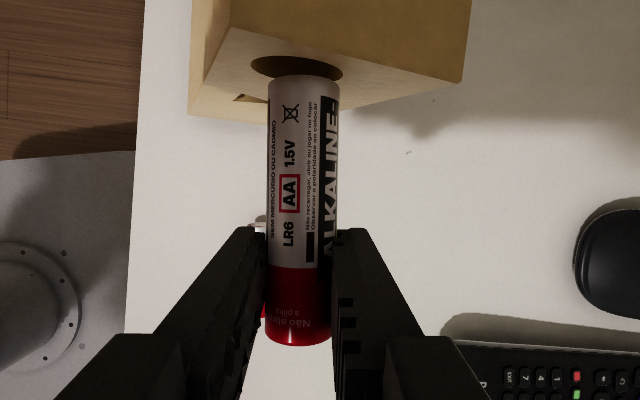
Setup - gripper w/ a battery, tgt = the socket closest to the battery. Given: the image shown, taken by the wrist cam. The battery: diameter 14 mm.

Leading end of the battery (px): (304, 84)
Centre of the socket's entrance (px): (297, 71)
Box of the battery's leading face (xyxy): [267, 71, 339, 95]
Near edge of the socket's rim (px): (297, 56)
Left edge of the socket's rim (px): (250, 66)
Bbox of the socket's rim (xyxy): [250, 55, 343, 83]
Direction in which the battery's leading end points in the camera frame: [0.02, -1.00, -0.03]
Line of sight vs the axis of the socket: 75.3°
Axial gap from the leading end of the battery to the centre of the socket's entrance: 2 mm
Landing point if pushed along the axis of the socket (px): (305, 72)
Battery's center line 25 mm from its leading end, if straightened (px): (293, 210)

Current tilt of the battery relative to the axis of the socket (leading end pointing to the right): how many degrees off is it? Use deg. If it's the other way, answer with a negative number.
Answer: -3.7

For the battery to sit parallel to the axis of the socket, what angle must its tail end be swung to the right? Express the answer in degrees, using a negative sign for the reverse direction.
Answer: -3.7

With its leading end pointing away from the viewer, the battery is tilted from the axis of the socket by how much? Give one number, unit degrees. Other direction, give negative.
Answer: 4.6

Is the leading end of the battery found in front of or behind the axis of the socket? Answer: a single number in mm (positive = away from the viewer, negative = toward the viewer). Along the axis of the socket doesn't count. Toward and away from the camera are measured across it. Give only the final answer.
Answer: 0

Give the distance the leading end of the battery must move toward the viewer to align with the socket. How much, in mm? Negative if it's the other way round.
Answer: 0
